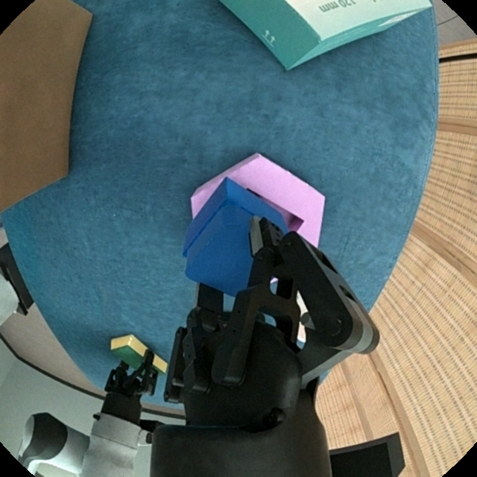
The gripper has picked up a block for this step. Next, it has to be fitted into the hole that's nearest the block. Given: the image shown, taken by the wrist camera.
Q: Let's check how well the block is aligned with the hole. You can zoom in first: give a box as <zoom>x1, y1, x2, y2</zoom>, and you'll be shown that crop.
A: <zoom>110, 100, 340, 330</zoom>
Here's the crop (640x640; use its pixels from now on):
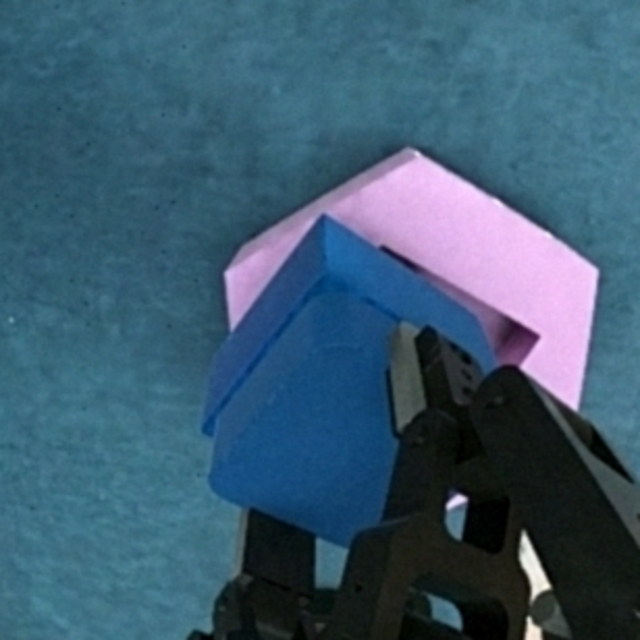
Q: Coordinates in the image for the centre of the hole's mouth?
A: (415, 368)
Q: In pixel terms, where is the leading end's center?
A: (345, 336)
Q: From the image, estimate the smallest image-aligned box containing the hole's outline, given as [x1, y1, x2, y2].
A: [289, 243, 542, 472]
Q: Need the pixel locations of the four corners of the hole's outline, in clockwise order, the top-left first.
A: (380, 243), (542, 335), (442, 472), (289, 401)
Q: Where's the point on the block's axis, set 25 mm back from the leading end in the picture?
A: (349, 382)
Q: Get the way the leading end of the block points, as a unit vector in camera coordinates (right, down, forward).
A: [-0.07, -0.63, 0.77]
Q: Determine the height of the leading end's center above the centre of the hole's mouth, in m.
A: 0.016
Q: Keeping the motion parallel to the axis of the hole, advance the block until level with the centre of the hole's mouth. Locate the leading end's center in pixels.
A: (345, 319)
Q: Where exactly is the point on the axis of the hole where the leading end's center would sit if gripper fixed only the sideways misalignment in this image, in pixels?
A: (419, 388)
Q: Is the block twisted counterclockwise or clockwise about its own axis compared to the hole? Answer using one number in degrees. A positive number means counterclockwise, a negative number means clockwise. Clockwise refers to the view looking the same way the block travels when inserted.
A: -7.8
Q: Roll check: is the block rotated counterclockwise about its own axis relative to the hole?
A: No
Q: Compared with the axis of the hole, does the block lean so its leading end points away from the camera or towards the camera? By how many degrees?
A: 12.0° towards
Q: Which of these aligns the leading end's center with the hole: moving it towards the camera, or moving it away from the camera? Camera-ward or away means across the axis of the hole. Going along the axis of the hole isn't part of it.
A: Away
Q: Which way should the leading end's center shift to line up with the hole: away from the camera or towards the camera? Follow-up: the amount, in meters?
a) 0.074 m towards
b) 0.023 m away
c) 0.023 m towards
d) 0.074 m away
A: b
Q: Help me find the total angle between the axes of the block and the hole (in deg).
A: 12.1
